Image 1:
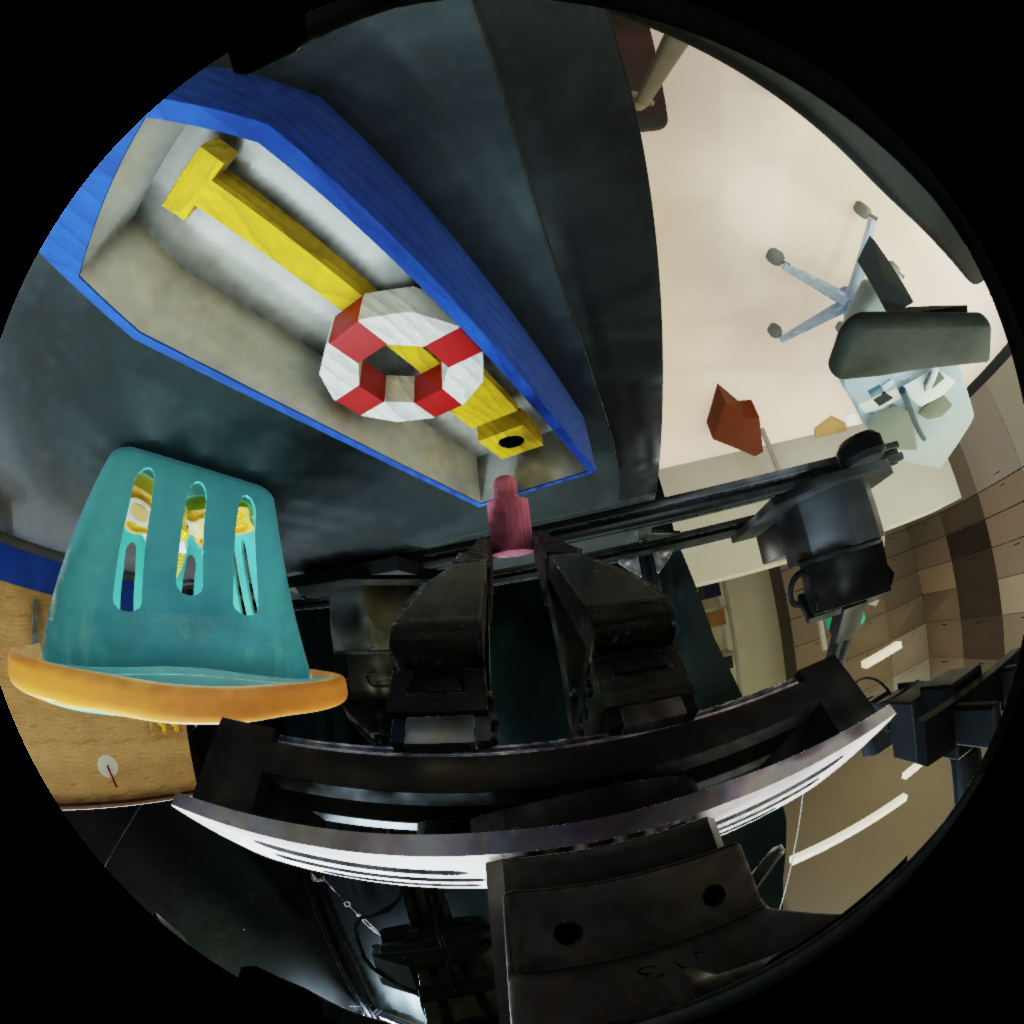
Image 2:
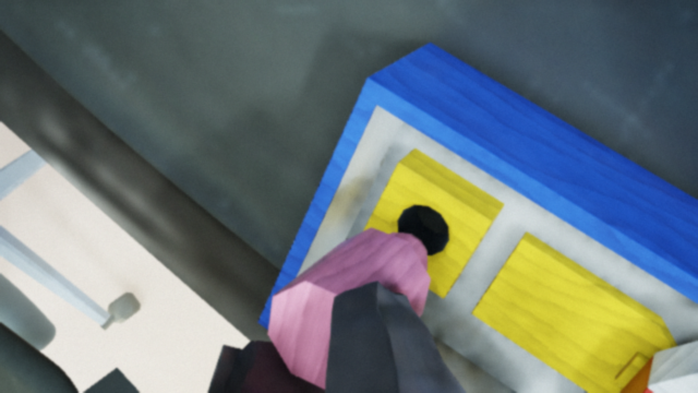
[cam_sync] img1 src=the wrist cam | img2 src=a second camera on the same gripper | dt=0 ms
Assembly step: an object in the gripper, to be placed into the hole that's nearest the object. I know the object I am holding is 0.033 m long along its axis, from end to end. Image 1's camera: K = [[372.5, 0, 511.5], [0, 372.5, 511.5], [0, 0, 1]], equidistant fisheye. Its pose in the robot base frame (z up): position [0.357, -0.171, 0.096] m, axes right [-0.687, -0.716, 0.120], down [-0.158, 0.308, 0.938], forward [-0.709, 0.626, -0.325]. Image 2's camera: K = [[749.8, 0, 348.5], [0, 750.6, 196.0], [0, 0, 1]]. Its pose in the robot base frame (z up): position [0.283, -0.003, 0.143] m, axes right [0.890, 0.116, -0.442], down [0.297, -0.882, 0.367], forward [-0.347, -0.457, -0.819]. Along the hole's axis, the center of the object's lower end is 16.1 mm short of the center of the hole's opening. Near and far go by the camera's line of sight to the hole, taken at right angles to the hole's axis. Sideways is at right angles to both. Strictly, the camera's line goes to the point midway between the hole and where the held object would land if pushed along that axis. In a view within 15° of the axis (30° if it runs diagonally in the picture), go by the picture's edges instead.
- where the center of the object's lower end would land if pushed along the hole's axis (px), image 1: [500, 445]
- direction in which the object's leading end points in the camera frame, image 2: [0.47, -0.32, 0.82]
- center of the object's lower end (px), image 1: [504, 478]

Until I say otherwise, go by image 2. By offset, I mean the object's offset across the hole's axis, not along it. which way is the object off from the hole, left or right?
right

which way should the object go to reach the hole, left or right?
left

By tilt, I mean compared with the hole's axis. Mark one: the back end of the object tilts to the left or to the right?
left

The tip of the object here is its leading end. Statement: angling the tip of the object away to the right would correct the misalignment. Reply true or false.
false
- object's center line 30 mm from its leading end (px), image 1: [512, 546]
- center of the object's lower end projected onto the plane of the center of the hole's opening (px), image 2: [438, 218]
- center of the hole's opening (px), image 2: [421, 232]
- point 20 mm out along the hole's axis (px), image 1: [517, 484]

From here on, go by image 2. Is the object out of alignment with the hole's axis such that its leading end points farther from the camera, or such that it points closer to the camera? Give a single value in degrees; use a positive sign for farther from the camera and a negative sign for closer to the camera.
1

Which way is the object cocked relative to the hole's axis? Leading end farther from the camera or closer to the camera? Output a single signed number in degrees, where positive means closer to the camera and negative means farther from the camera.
-1
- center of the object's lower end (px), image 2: [408, 252]
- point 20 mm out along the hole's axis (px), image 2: [381, 277]
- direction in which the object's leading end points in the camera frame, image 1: [-0.11, -0.96, 0.27]
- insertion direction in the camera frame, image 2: [0.44, -0.37, 0.82]
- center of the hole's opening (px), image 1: [511, 443]

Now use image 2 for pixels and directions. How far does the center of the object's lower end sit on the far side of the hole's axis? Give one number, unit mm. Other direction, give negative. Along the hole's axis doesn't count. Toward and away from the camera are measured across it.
-5

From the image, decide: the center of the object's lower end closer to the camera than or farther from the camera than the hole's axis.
closer
